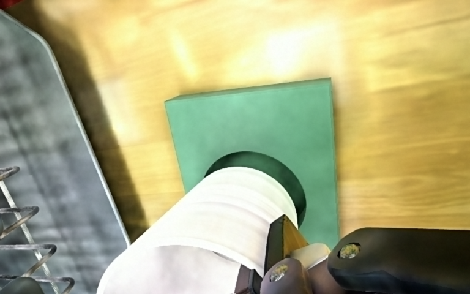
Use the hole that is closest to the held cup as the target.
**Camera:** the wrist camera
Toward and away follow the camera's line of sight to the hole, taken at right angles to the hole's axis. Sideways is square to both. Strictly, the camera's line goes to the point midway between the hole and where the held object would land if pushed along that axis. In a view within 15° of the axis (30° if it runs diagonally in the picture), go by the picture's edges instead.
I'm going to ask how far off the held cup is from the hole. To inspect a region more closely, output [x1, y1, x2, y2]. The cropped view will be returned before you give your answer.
[160, 44, 410, 294]
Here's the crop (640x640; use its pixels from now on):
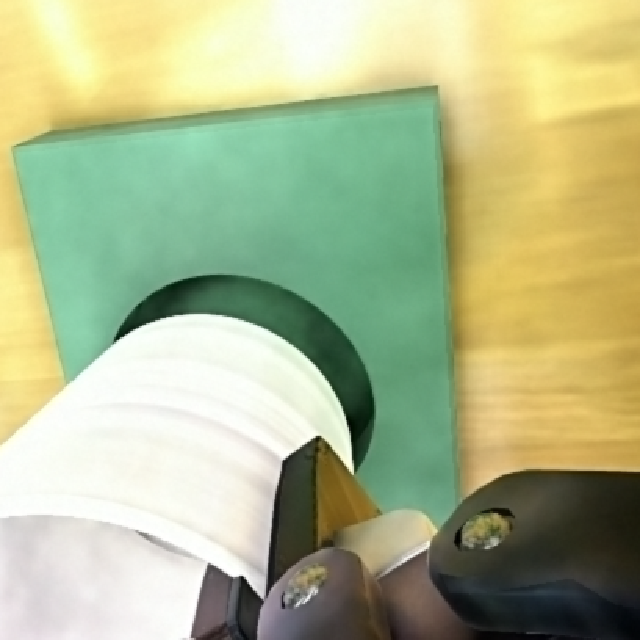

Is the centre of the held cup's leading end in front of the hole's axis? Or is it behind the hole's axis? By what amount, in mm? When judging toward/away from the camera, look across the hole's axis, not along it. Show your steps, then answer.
Leading end at (209, 443), hole at (234, 401)
Gap along the axis ≈ 15.7 mm
Pushed straight in, it lands at (226, 408)
Its miss has a component of 9.8 px away from the viewer
Scale that way ≈ 3.37 px/mm
Offset = 9.8 / 3.37 = 2.9 mm
Final answer: Behind, 2.9 mm

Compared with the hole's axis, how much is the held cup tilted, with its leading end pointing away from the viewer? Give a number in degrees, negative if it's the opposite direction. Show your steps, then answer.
If it were straight, the held cup would be seen about 37° from end-on
It's seen about 30° from end-on
Its rear end leans 37 - 30 = 7° toward the viewer, so its leading end points away from the viewer
Final answer: 7

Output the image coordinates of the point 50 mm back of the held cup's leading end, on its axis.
(154, 585)

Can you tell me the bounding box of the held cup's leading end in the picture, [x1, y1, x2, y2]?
[77, 312, 350, 564]
